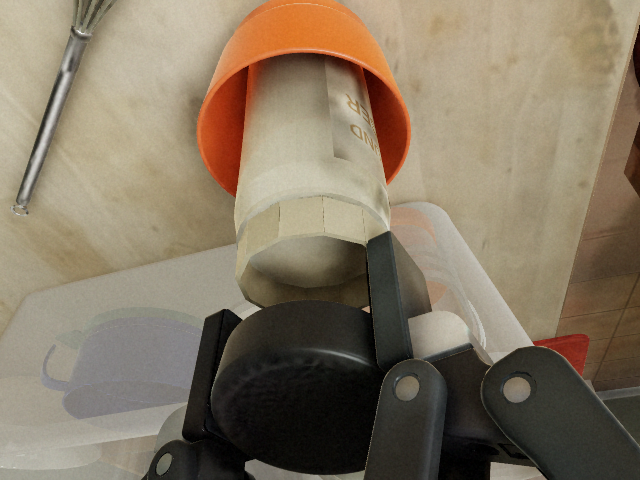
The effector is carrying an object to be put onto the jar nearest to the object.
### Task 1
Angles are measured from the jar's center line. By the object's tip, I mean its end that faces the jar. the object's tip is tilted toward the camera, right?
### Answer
no
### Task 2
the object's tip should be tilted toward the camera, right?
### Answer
yes
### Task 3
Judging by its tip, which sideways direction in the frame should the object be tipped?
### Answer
Left
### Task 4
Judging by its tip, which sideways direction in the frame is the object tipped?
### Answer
Right
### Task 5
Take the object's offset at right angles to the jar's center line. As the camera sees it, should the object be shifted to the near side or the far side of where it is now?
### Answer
the near side
